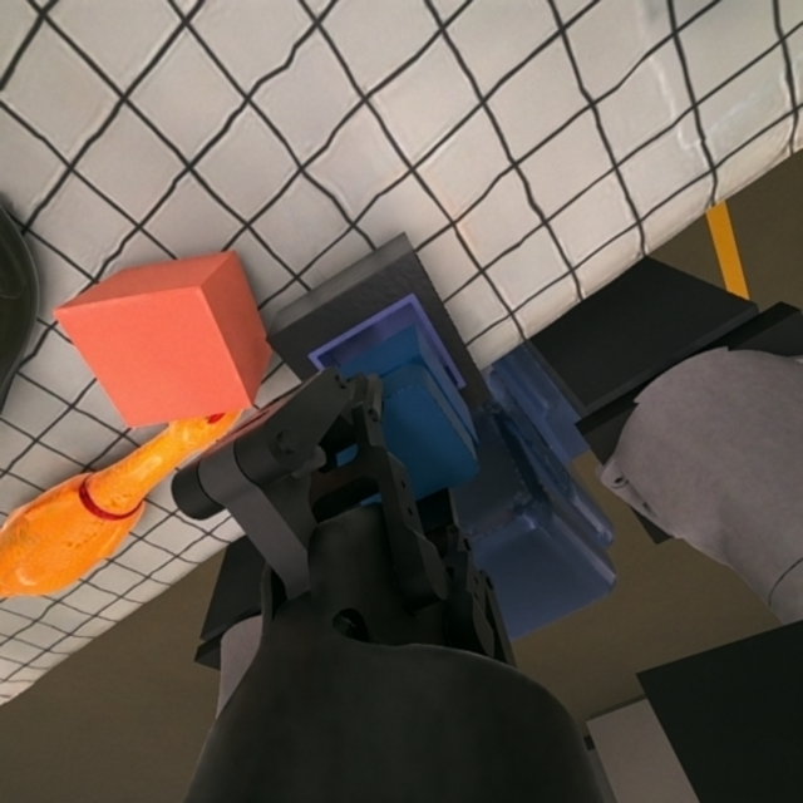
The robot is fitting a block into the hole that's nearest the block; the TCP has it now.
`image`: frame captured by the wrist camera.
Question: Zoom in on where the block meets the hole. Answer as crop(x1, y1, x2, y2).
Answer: crop(250, 240, 550, 540)
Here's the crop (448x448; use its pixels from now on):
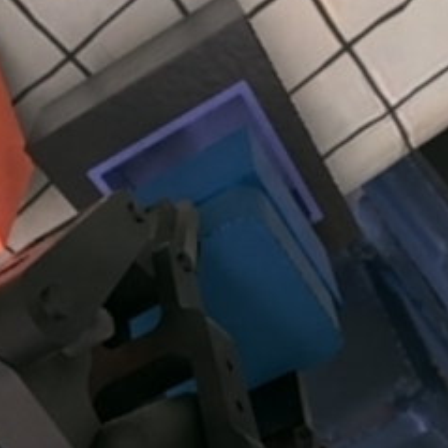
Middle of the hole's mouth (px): [210, 196]
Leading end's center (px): [217, 229]
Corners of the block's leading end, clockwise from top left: [103, 207], [246, 123], [325, 250], [194, 317]
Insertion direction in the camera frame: [-0.10, -0.56, 0.82]
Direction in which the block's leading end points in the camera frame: [-0.03, -0.52, 0.85]
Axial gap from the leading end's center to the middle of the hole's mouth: 2.5 cm
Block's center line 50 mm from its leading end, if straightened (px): [231, 316]
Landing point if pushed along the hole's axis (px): [212, 197]

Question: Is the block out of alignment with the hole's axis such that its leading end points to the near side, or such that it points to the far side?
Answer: Far side

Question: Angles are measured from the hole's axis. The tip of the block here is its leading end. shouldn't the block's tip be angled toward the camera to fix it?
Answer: yes

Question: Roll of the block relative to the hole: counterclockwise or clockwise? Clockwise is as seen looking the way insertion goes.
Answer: Counterclockwise

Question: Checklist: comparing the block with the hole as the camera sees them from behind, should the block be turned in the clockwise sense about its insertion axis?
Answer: Yes

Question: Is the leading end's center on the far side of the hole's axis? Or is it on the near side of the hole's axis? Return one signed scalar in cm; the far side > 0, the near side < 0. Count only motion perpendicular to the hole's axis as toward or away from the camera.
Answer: 0.1

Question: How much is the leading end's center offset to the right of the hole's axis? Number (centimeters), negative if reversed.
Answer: 0.1

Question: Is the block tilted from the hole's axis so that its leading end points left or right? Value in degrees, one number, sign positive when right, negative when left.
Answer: 4

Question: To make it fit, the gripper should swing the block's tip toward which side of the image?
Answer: Left
